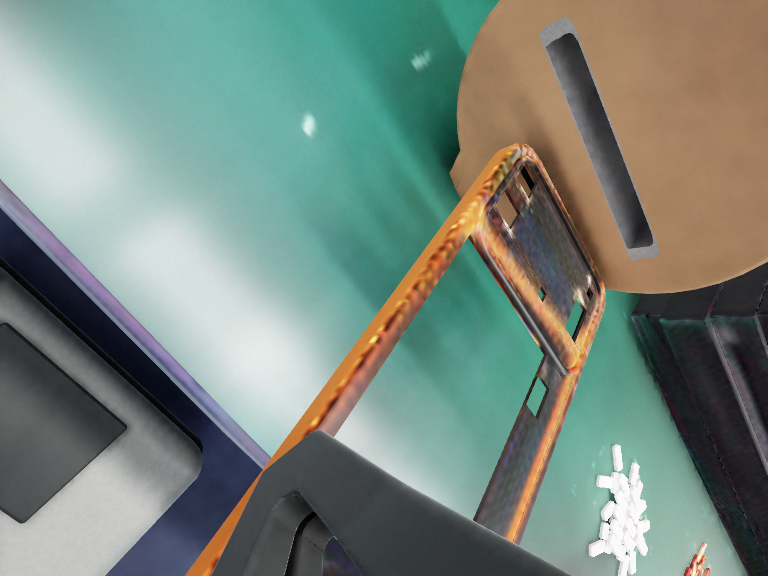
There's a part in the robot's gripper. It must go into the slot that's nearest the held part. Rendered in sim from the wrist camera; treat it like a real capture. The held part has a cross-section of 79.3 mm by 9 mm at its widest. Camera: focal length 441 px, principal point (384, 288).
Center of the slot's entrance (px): (603, 150)
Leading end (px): (562, 221)
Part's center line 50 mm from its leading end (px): (516, 313)
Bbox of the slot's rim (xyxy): [545, 29, 656, 249]
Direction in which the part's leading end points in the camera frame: [0.52, -0.68, 0.52]
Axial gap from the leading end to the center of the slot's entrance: 1.04 cm
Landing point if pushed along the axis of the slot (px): (574, 208)
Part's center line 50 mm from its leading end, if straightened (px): (493, 297)
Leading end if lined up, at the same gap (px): (590, 163)

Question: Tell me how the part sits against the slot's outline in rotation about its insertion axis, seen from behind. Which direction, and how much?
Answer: Clockwise, 1.6 degrees

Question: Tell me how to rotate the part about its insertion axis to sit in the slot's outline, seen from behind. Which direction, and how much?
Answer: Counterclockwise, 1.6 degrees

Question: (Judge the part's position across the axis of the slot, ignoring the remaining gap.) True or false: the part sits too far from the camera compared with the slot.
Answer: True
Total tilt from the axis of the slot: 10.4 deg
